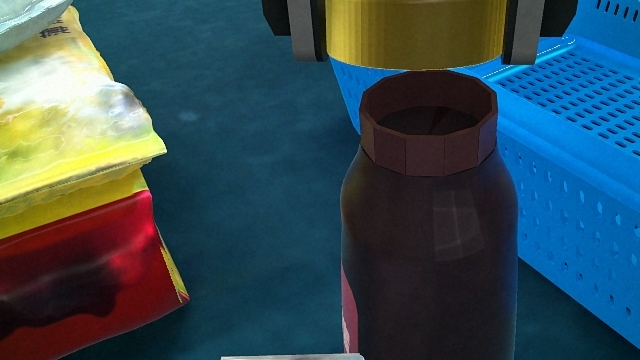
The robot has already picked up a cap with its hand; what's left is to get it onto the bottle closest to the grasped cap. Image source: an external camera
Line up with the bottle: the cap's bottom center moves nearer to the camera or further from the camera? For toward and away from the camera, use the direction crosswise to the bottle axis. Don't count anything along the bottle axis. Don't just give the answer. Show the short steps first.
Bottom at [413, 49], bottle at [428, 101]
Gap along the axis ≈ 14.8 mm
Pushed straight on, it lands at [413, 105]
Its miss has a component of 3.6 px nearer to the camera
Scale that way ≈ 2.08 px/mm
Offset = 3.6 / 2.08 = 1.7 mm
So: Further
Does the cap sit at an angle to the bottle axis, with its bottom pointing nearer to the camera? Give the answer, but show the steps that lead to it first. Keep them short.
If it were straight, the cap would be seen about 64° from end-on
It's seen about 78° from end-on
Its top leans 78 - 64 = 14° further from the camera, so its bottom points nearer to the camera
So: Yes
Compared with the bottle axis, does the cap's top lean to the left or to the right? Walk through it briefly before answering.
Bottom at [413, 49]
10 mm back along its center line: [414, 5]
If it were straight, that would be at [412, 8]
The difference has a component of 1.5 px to the right
At about 4.52 px/mm, that's 1.5 / 4.52 = 0.3 mm
Its top leans asin(0.3 / 10) = 2° that way, so its bottom points to the left
So: Right
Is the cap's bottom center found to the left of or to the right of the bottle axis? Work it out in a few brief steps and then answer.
Bottom at [413, 49], bottle at [428, 101]
Gap along the axis ≈ 14.8 mm
Pushed straight on, it lands at [413, 105]
Its miss has a component of 14.5 px to the left
Scale that way ≈ 4.1 px/mm
Offset = 14.5 / 4.1 = 3.5 mm
So: Left
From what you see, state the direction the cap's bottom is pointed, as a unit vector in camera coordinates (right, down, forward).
[0.03, 0.92, 0.40]
